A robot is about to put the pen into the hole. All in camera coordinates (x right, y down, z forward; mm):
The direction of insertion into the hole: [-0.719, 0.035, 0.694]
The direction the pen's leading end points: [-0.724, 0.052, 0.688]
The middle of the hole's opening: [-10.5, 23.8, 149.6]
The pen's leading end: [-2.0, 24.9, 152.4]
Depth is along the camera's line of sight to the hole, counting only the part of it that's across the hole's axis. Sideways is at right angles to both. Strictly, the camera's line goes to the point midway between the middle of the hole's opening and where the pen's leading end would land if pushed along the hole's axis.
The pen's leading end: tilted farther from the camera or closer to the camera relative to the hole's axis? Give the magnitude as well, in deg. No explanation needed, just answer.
0°

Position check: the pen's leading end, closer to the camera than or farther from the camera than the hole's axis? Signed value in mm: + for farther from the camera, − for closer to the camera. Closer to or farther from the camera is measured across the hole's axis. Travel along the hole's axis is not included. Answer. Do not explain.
8

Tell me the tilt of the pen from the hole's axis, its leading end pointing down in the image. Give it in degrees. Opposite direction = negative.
1
